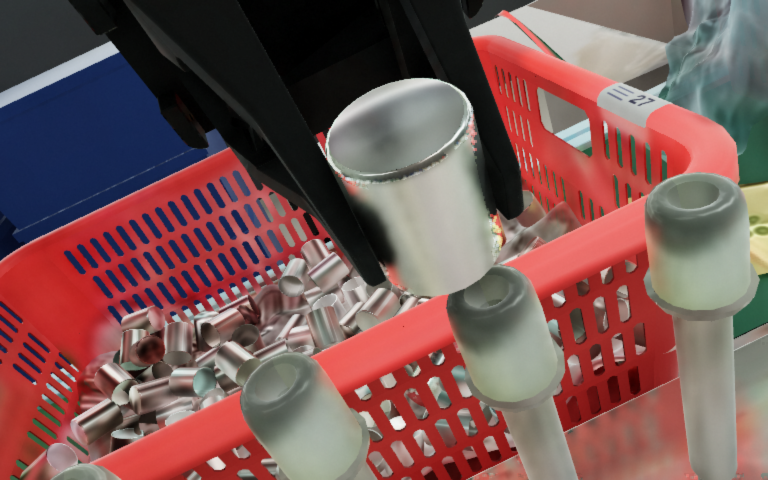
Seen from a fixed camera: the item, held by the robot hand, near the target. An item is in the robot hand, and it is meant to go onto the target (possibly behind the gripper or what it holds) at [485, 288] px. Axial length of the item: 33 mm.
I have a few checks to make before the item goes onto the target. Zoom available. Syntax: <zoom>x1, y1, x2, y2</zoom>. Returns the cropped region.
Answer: <zoom>270, 40, 640, 410</zoom>
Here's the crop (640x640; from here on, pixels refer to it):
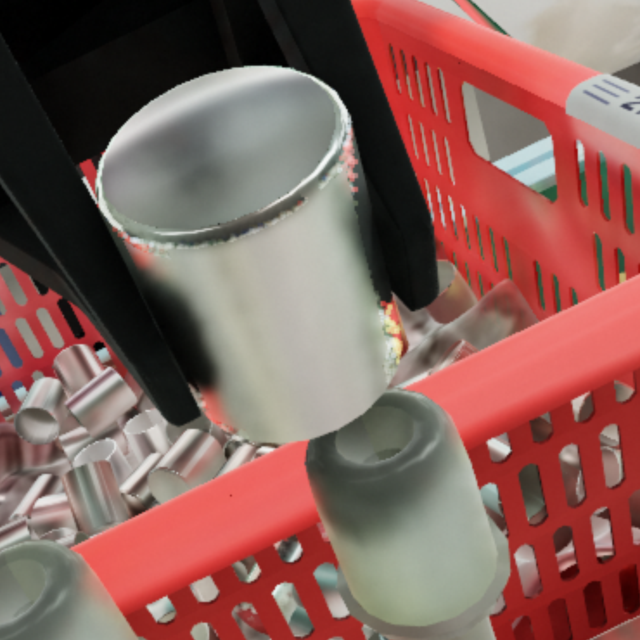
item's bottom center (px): (293, 353)
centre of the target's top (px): (372, 430)
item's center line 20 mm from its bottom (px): (248, 233)
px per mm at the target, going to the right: 8.0
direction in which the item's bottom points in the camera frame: [0.30, 0.63, 0.72]
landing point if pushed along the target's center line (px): (330, 446)

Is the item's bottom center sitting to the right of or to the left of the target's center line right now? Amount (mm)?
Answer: 5.7 mm left

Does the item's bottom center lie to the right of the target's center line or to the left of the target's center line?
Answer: left

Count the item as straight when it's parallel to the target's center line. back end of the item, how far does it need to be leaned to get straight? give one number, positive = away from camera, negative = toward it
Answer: +14°

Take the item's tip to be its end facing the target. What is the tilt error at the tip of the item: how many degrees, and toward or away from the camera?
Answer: 14° away from the camera

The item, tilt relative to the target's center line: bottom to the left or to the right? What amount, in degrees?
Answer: 1° left
